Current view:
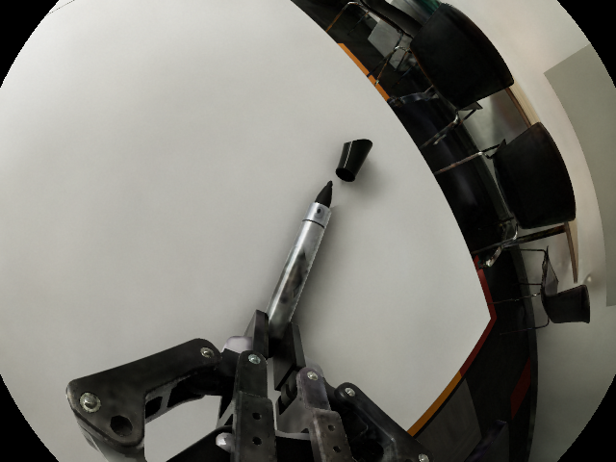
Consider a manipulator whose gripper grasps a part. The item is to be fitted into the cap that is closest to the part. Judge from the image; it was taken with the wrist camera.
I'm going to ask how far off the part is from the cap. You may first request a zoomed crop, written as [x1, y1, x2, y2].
[270, 110, 370, 210]
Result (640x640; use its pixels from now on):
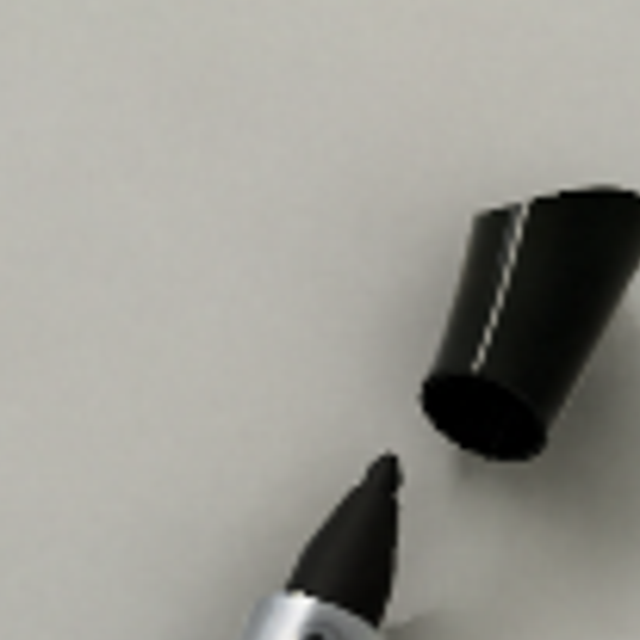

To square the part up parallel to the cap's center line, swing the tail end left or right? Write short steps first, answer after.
Leading end at [392, 453]
20 mm back along its center line: [332, 605]
If it were straight, that would be at [317, 598]
The difference has a component of 17.2 px right
At about 9.77 px/mm, that's 17.2 / 9.77 = 1.8 mm
Its tail end leans asin(1.8 / 20) = 5° that way, so its leading end points left
Answer: Left

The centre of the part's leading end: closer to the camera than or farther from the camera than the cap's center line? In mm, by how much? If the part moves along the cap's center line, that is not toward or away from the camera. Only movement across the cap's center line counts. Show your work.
Leading end at [392, 453], cap at [483, 416]
Gap along the axis ≈ 11.2 mm
Pushed straight in, it lands at [431, 380]
Its miss has a component of 8.6 px closer to the camera
Scale that way ≈ 5.12 px/mm
Offset = 8.6 / 5.12 = 1.7 mm
Answer: Closer, 1.7 mm
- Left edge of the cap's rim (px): [429, 389]
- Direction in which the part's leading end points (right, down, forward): [0.35, -0.88, 0.33]
